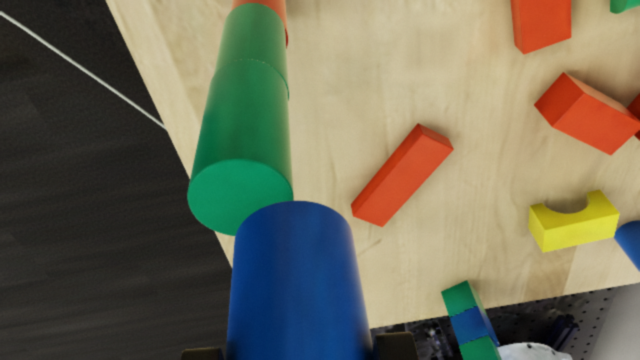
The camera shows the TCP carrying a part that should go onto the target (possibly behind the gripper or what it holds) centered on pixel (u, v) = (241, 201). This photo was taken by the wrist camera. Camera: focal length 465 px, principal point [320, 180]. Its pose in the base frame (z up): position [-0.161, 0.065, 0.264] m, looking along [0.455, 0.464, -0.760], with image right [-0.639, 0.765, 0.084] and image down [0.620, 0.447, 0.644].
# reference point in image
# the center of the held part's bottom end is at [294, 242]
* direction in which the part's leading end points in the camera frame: [-0.08, -0.65, 0.75]

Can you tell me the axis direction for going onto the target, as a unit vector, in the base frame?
[0.00, 0.00, -1.00]
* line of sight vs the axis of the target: 43°

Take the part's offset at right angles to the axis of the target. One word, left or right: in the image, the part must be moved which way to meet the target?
left

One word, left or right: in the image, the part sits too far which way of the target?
right
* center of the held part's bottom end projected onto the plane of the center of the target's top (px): [291, 194]

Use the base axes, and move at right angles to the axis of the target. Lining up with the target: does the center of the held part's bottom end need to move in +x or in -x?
+x

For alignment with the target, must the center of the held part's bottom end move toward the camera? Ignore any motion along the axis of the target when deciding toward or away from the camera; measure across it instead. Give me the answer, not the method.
no

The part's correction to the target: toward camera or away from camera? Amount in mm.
Away from camera, 3 mm.
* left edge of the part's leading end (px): [234, 242]
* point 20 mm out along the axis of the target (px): [237, 256]

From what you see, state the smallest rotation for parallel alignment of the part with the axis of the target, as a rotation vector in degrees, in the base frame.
[0, -1, 0]
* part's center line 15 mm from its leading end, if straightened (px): [297, 291]
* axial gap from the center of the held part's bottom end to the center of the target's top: 18 mm
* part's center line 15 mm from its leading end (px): [296, 292]
